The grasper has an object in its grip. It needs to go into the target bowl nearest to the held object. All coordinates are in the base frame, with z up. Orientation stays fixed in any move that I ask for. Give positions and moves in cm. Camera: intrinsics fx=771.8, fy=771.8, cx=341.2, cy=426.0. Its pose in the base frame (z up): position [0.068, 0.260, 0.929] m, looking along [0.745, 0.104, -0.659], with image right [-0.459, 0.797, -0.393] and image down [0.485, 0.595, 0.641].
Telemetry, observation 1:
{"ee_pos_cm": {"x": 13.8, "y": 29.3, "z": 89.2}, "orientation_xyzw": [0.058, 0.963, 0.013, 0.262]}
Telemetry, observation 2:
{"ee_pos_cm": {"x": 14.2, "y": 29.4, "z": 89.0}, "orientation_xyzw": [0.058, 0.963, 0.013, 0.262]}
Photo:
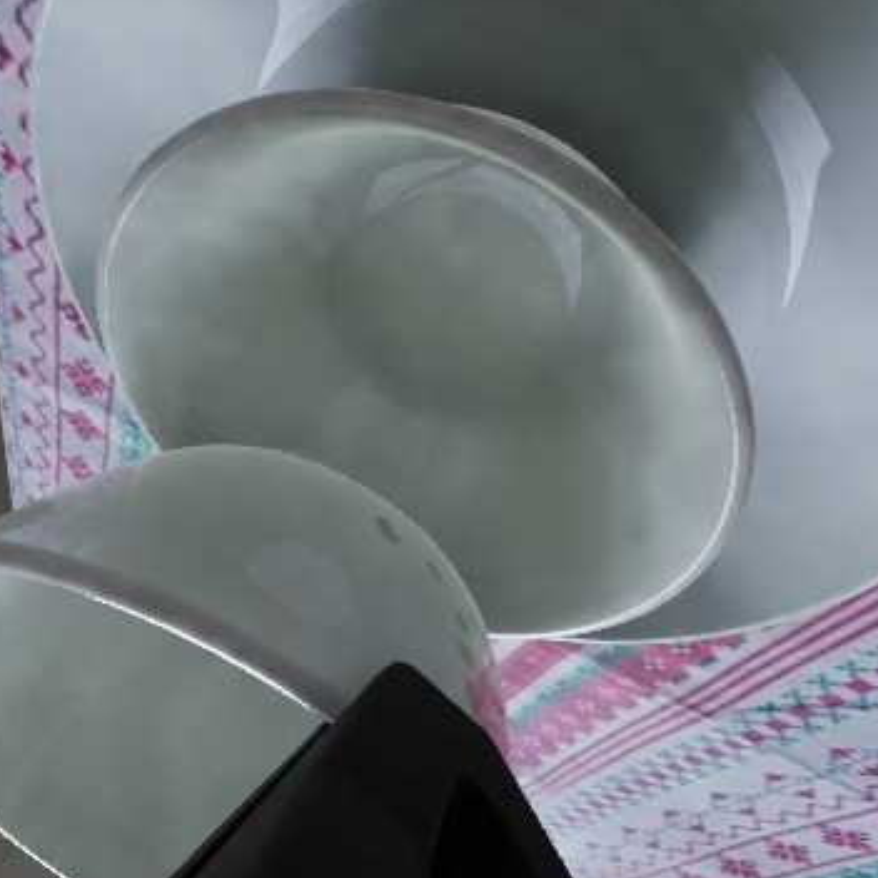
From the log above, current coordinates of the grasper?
{"x": 14.2, "y": 29.4, "z": 89.0}

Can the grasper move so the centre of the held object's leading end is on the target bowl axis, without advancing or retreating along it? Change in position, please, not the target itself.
{"x": -3.3, "y": -0.8, "z": 0.0}
